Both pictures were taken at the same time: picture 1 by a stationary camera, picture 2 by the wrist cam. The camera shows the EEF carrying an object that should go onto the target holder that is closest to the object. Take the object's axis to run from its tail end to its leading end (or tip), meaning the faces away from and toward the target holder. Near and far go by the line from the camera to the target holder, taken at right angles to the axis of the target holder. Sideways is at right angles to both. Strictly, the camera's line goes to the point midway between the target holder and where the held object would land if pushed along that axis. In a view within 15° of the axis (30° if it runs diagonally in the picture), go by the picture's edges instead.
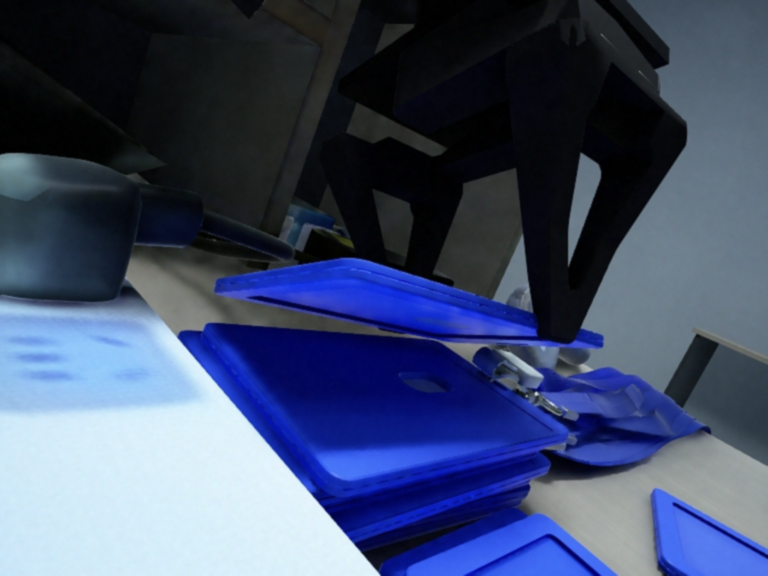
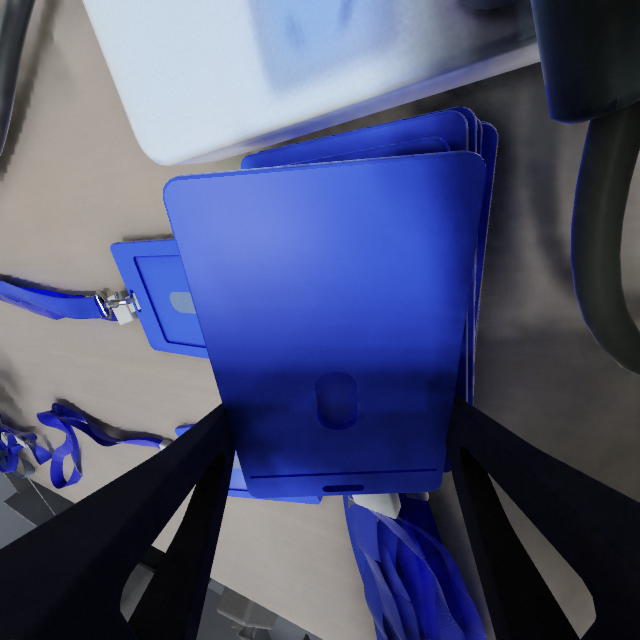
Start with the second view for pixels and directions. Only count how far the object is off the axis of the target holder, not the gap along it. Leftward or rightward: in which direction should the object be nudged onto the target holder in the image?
Leftward
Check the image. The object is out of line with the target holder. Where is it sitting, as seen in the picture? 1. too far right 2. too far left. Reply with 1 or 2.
1
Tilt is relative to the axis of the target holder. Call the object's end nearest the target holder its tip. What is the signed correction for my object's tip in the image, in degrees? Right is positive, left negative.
23°
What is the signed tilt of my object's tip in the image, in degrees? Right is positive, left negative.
-23°
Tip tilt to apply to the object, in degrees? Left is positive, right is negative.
-23°
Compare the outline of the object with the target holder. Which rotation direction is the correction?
Counterclockwise
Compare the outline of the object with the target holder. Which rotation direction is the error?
Clockwise
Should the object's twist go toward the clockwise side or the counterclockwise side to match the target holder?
counterclockwise
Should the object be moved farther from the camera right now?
Yes
